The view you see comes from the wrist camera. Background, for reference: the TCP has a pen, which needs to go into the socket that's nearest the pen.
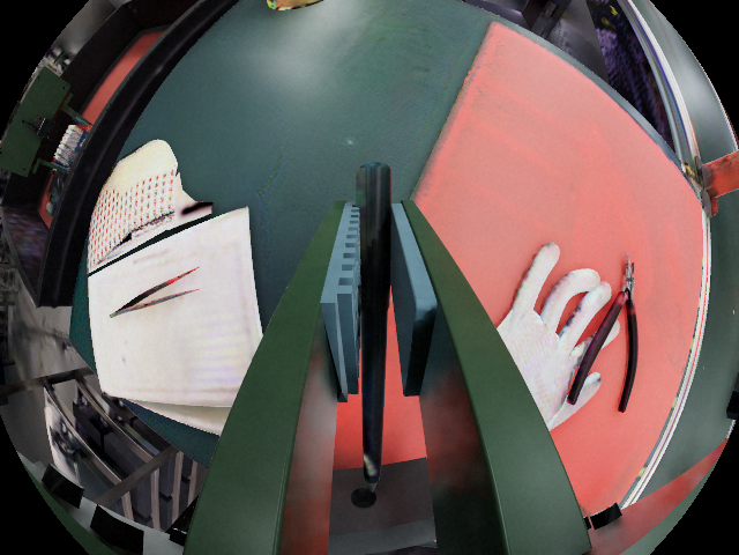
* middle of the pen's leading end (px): (371, 491)
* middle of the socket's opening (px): (363, 497)
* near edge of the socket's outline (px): (363, 508)
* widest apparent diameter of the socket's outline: 26 px
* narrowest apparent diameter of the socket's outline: 20 px
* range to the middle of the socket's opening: 15.1 cm
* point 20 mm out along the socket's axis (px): (362, 477)
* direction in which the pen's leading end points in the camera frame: [0.00, 0.97, 0.26]
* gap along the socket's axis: 3 mm
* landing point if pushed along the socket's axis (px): (371, 493)

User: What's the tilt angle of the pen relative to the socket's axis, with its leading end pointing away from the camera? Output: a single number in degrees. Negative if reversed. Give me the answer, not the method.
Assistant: +0.8

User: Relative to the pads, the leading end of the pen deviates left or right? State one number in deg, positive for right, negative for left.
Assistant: -0.8

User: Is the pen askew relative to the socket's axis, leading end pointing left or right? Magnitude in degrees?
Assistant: right, 0.1°

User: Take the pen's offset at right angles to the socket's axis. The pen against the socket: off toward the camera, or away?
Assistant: away

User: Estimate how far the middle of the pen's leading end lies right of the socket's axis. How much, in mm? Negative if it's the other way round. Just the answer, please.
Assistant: +4

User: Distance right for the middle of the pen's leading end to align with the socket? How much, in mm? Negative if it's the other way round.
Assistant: -4
